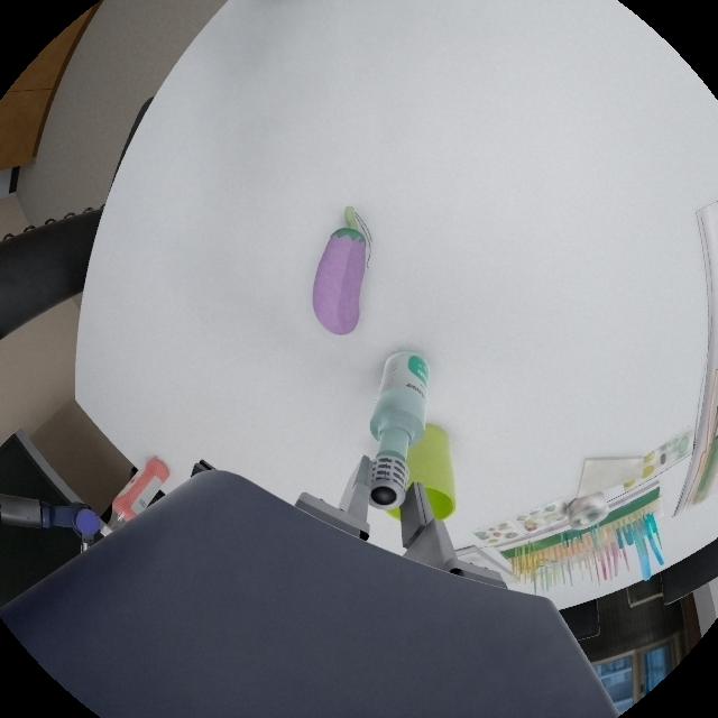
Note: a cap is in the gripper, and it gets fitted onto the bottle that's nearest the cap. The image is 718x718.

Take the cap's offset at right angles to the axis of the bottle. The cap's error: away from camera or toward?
Away from the camera.
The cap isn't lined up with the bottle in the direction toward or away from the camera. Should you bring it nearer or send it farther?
Nearer
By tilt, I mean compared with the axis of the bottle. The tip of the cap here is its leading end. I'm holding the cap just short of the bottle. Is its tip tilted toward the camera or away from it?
Away from the camera.
